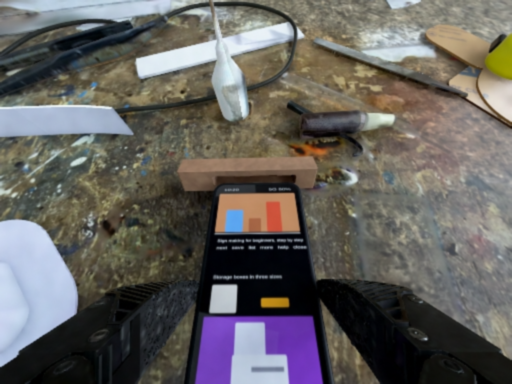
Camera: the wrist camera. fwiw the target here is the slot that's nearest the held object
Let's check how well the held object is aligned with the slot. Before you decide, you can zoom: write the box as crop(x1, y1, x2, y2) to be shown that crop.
crop(160, 114, 430, 384)
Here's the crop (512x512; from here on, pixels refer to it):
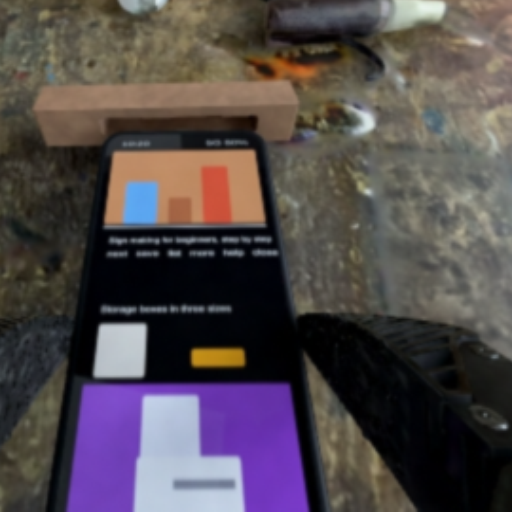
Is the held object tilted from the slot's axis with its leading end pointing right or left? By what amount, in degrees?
Right, 0.3°
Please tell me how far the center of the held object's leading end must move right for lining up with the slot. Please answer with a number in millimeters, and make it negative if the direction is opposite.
-2.6
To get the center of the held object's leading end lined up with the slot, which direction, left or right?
Left
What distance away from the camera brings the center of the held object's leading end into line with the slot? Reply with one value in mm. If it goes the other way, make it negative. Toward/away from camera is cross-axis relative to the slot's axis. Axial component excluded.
-0.3
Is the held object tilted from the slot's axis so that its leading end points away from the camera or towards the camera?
Towards
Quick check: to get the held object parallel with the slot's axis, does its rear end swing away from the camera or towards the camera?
Towards
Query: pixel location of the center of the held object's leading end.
(183, 134)
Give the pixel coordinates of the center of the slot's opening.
(178, 125)
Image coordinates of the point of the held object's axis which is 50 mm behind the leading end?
(184, 226)
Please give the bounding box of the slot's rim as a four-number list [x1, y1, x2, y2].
[98, 114, 259, 135]
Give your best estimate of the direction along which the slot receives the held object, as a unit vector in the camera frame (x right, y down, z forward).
[-0.01, -0.68, 0.73]
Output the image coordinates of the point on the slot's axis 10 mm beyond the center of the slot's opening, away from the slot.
(178, 137)
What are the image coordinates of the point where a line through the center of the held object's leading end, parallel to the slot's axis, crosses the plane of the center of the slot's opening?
(183, 125)
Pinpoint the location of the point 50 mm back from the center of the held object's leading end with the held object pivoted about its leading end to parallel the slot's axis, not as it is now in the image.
(185, 214)
